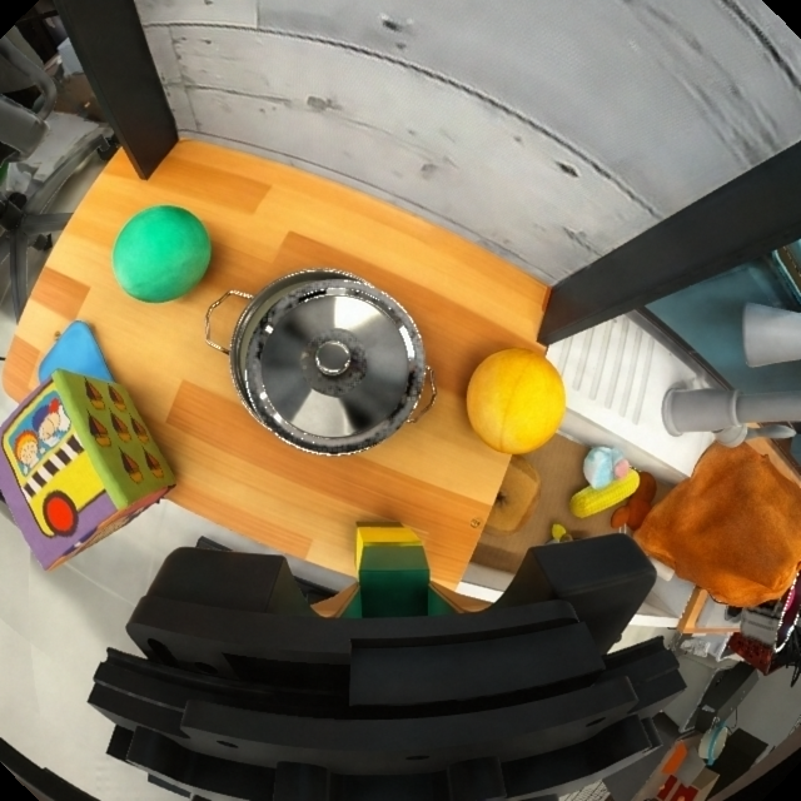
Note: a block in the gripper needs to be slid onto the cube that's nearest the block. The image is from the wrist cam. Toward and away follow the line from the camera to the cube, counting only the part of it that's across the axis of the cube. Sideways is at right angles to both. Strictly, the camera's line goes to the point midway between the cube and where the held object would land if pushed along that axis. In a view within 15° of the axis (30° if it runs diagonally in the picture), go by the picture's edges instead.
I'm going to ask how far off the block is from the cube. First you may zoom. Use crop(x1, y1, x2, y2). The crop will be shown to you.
crop(320, 490, 450, 620)
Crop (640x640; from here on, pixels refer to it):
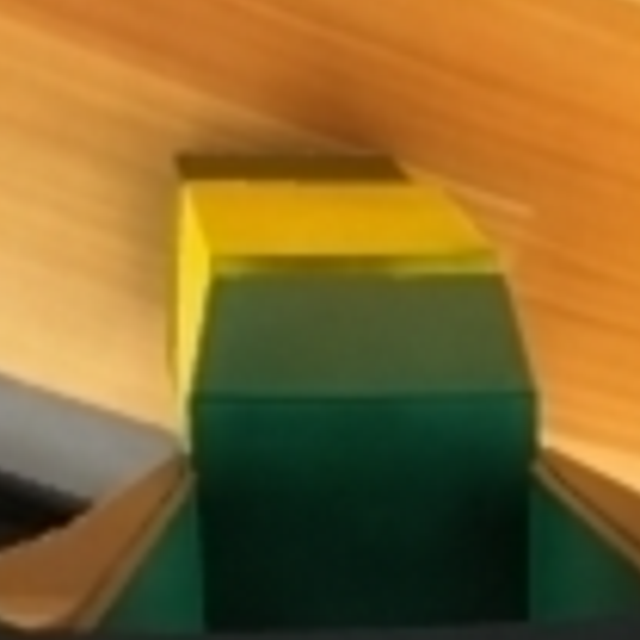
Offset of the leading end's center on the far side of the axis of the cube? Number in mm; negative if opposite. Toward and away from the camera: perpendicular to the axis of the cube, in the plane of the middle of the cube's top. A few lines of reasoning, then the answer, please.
Leading end at (358, 406), cube at (350, 392)
Gap along the axis ≈ 4.3 mm
Pushed straight on, it lands at (350, 391)
Its miss has a component of 1.0 px nearer to the camera
Scale that way ≈ 8.94 px/mm
Offset = 1.0 / 8.94 = 0.1 mm
Answer: -0.1
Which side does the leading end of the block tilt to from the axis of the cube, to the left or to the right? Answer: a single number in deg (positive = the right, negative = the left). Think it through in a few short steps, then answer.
Leading end at (358, 406)
20 mm back along its center line: (362, 500)
If it were straight, that would be at (398, 489)
The difference has a component of 37.0 px to the left
At about 11.31 px/mm, that's 37.0 / 11.31 = 3.3 mm
Its rear end leans asin(3.3 / 20) = 9° that way, so its leading end points to the right
Answer: 9
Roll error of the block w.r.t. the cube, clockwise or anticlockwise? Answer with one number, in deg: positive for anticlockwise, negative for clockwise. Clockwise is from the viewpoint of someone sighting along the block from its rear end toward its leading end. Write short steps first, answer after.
Across its leading end, its midline runs from (210, 406) to (505, 403)
Matched to the cube, that would run from (210, 398) to (505, 411)
So it's rolled about 3° anticlockwise
Answer: 3
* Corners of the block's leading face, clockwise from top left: (207, 271), (508, 269), (502, 529), (214, 532)
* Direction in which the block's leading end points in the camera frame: [-0.04, 0.02, 1.00]
